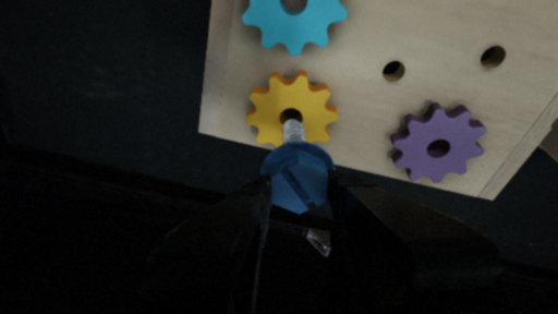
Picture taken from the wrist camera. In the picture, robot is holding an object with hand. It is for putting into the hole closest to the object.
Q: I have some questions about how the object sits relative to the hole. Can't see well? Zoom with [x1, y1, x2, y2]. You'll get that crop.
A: [230, 90, 340, 200]
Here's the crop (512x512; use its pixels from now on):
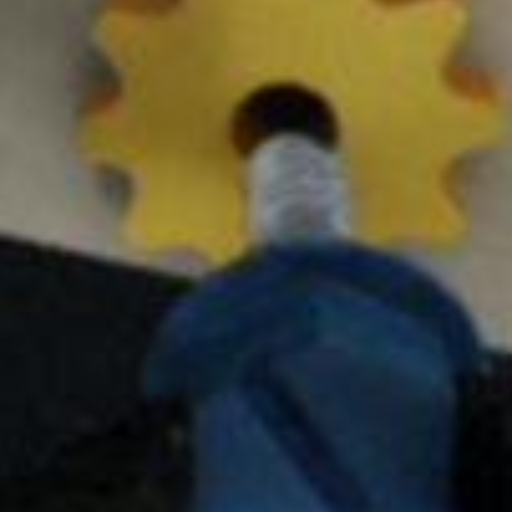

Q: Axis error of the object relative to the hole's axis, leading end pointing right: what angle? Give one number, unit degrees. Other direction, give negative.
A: -5

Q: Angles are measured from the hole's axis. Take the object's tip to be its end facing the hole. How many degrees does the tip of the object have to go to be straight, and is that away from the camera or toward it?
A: 3°, toward the camera

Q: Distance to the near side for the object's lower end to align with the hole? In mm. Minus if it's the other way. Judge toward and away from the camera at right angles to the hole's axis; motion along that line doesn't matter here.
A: 3.7

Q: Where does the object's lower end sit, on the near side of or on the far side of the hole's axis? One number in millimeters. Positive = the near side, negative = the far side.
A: -3.7
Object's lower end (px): (286, 173)
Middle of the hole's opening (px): (284, 132)
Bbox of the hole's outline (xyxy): [231, 83, 337, 180]
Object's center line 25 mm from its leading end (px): (297, 277)
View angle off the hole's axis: 28°
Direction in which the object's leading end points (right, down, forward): [-0.01, -0.53, 0.85]
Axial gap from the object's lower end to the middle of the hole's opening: 3.6 mm
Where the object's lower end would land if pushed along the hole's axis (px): (287, 159)
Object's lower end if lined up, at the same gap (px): (283, 146)
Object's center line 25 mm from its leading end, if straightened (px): (278, 285)
